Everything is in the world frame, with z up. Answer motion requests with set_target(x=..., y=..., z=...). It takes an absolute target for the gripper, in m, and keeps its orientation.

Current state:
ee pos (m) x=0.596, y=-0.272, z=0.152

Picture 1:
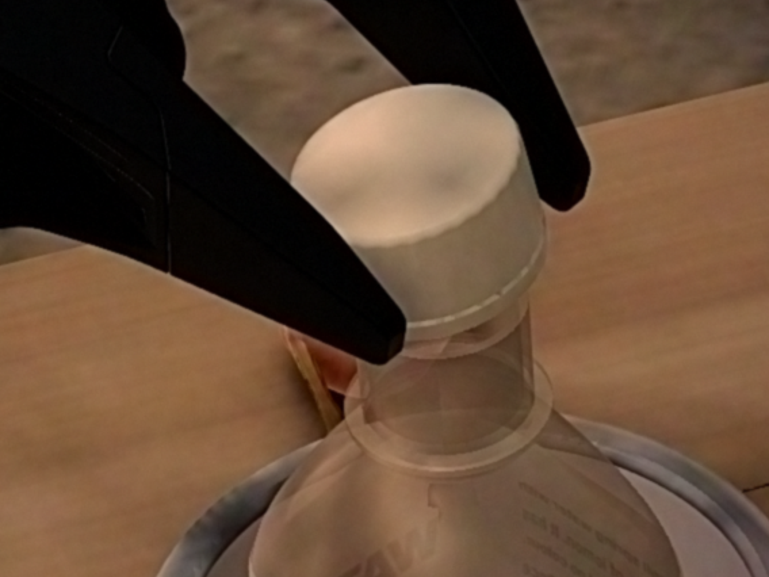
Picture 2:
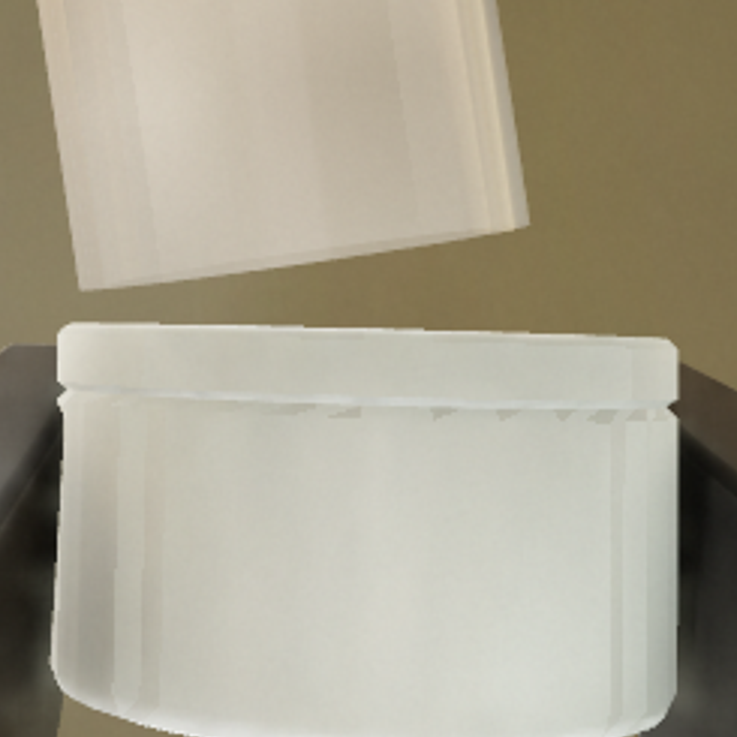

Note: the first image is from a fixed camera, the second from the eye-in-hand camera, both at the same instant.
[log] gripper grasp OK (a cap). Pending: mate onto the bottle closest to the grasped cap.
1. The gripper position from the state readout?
x=0.596, y=-0.272, z=0.152
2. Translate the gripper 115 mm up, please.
set_target(x=0.596, y=-0.272, z=0.267)
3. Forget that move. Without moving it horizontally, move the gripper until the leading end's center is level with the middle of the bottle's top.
set_target(x=0.596, y=-0.272, z=0.148)
